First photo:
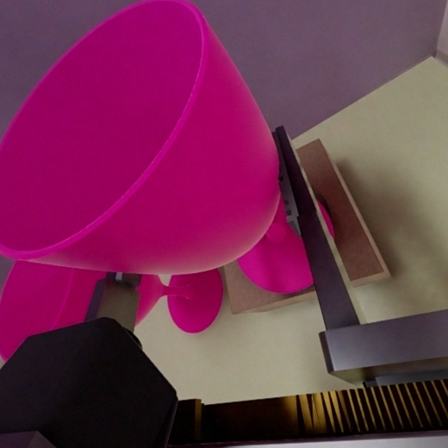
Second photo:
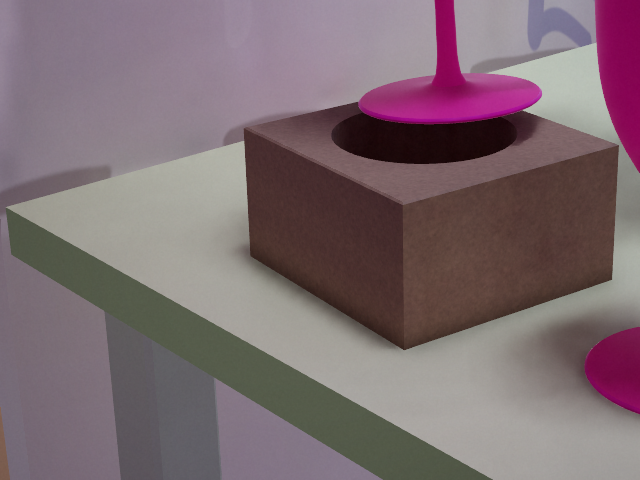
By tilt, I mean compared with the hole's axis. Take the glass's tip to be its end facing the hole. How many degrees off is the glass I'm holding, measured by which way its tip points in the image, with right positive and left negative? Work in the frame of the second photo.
3°

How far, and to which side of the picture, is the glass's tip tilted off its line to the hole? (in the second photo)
3° to the right

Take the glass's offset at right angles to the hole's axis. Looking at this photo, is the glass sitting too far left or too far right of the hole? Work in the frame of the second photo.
It's sitting too far right.

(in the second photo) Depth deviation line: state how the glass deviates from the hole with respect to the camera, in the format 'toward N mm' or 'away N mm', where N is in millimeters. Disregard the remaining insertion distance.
away 7.3 mm

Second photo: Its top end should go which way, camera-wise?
Toward the camera.

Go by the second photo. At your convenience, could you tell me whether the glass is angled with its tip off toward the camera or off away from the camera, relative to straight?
Toward

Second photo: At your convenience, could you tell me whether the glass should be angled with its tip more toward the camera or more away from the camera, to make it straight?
Away
